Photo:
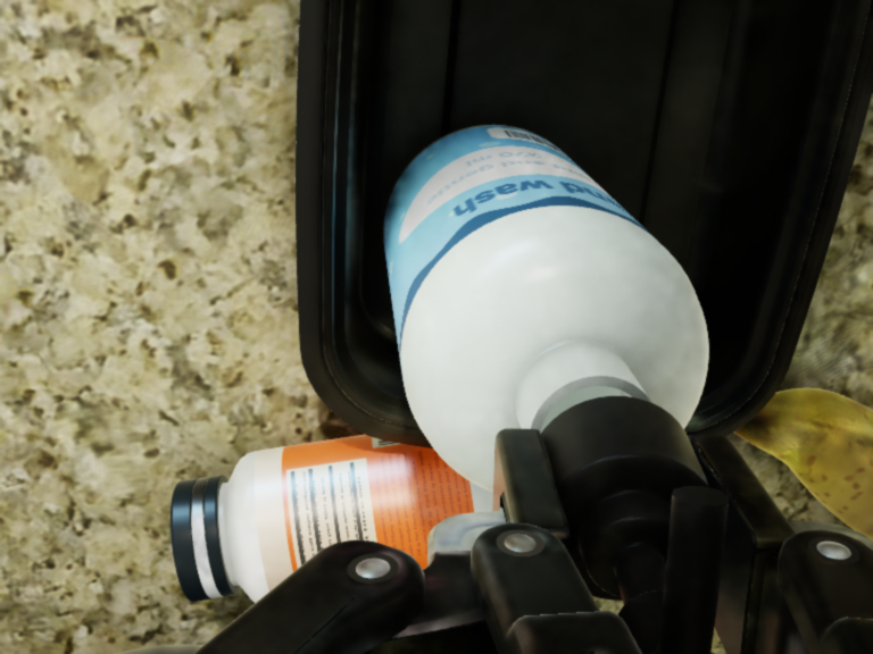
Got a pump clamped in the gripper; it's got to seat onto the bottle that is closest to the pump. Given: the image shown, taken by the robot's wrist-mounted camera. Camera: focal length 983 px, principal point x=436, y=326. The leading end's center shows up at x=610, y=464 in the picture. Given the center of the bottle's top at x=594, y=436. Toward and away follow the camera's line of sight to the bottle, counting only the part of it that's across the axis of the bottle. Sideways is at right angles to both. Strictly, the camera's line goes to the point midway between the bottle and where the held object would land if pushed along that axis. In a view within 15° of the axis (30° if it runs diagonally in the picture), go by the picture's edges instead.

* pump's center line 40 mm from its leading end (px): x=658, y=628
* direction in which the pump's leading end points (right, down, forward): [0.00, -0.42, 0.91]
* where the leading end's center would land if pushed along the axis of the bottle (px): x=594, y=434
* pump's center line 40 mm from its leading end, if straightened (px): x=687, y=609

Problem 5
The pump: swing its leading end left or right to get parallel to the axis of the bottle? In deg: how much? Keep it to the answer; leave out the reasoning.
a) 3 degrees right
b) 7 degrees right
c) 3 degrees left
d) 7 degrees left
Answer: d

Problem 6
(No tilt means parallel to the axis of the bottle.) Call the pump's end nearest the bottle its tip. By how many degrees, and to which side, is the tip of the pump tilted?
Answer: 7° to the right

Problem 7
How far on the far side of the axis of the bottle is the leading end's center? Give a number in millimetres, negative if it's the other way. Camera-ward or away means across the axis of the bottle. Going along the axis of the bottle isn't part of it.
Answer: 0

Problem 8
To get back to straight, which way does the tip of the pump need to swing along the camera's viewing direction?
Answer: Away from the camera
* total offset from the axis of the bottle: 0 mm
